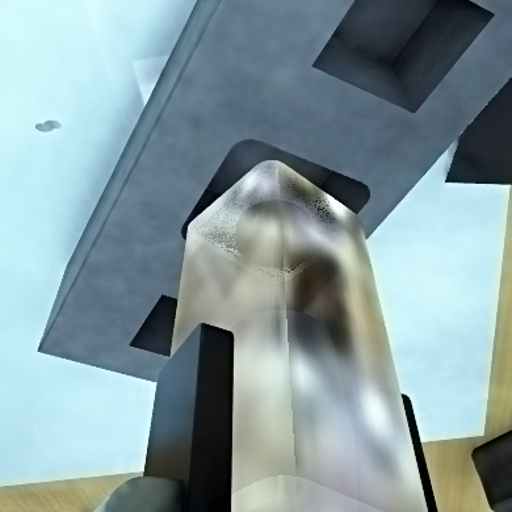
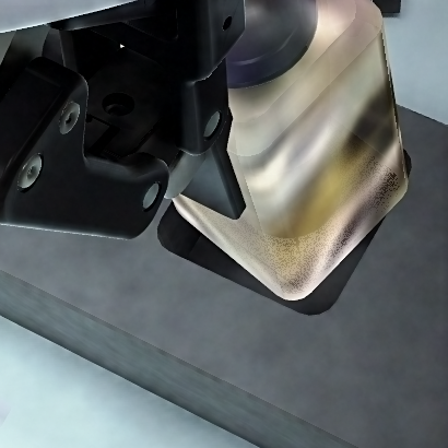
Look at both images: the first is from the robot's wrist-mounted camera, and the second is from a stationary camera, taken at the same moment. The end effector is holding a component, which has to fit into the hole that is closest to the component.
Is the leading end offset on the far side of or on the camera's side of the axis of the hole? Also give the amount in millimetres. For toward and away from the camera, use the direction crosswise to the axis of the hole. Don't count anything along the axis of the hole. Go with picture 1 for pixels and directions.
Far side, 1.8 mm

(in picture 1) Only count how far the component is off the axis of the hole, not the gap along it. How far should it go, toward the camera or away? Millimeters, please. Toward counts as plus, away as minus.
+1.8 mm

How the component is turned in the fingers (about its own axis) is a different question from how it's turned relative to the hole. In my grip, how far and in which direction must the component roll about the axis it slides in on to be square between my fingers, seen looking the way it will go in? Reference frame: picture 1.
11.8° counterclockwise

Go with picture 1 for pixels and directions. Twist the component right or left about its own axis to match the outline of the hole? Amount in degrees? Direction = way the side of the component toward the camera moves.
Left, 13.9 degrees

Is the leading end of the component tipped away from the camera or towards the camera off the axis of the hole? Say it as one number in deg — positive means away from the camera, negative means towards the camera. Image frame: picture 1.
-0.9

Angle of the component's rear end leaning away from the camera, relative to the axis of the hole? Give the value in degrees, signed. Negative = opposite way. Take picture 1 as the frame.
0.9

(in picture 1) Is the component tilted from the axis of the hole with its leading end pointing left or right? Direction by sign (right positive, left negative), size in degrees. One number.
1.4
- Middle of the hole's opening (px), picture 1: (273, 214)
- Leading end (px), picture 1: (274, 224)
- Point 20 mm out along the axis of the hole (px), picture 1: (277, 270)
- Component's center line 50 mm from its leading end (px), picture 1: (281, 405)
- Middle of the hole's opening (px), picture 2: (283, 198)
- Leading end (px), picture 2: (290, 193)
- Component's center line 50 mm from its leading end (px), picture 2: (260, 88)
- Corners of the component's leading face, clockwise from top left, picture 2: (285, 81), (418, 183), (295, 311), (165, 203)
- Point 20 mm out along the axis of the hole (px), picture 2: (270, 157)
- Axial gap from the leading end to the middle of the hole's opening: 2.1 mm
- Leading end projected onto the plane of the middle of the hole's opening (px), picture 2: (291, 197)
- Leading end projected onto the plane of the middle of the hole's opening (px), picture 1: (273, 219)

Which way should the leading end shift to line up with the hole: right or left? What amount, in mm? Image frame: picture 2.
Left, 1.8 mm
